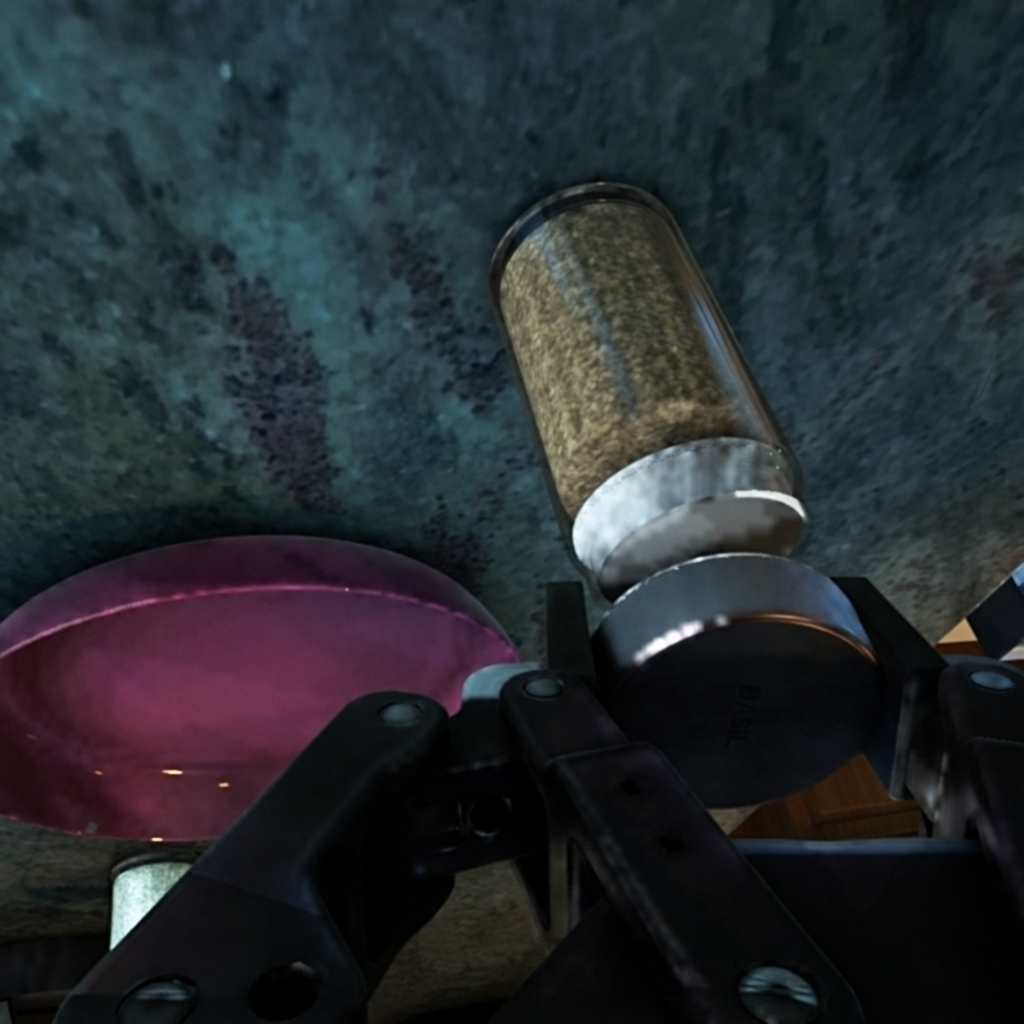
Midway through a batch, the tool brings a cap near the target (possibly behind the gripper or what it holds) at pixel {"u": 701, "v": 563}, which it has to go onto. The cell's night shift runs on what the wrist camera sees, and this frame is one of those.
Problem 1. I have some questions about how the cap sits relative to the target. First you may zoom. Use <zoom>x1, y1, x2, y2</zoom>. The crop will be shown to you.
<zoom>390, 340, 910, 860</zoom>
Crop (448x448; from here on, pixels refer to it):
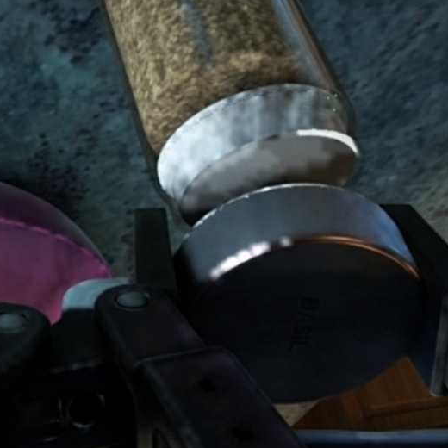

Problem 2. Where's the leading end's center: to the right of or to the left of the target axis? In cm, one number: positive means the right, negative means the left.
-0.3

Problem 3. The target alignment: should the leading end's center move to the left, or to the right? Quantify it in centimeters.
0.3 cm right

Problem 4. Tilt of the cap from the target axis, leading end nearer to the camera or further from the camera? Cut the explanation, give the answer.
further

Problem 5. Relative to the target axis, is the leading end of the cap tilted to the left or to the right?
right

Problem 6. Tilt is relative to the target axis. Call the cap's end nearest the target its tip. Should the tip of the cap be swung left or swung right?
It should be swung left.
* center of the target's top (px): (268, 192)
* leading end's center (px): (283, 272)
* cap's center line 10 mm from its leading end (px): (295, 313)
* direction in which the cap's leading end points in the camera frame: [-0.03, -0.60, 0.80]
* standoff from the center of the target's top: 1.7 cm
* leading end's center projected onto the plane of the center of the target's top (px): (254, 196)
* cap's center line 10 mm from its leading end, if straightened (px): (301, 321)
